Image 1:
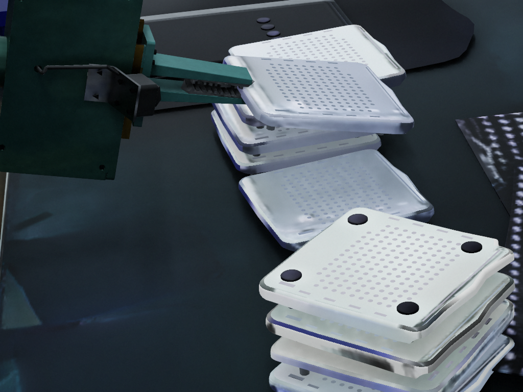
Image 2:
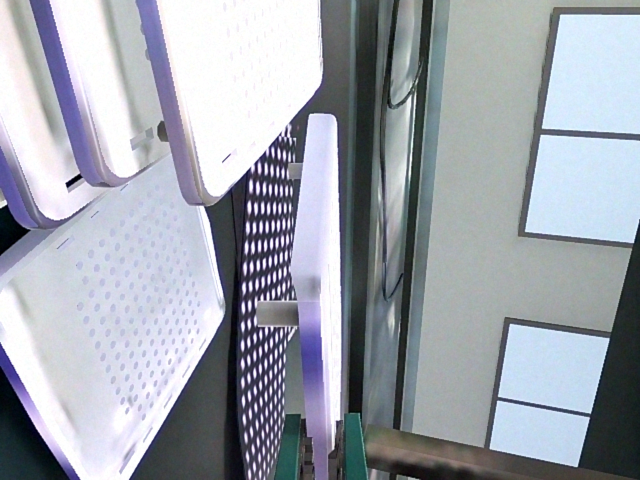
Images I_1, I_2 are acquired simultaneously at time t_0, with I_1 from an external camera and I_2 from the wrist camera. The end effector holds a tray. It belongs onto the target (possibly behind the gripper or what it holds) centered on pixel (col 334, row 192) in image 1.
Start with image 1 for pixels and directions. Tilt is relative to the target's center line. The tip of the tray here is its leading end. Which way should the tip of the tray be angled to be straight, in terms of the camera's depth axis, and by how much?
Away from the camera, 3°
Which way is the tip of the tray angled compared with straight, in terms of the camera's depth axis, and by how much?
Toward the camera, 3°
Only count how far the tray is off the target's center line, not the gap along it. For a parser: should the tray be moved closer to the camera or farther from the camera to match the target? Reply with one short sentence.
It should be moved closer to the camera.
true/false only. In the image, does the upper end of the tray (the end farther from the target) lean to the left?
false
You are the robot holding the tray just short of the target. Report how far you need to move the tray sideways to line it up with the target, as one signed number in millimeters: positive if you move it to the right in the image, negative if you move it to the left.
+13.5 mm
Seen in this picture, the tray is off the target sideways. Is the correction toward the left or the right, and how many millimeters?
Toward the right, 13.5 mm
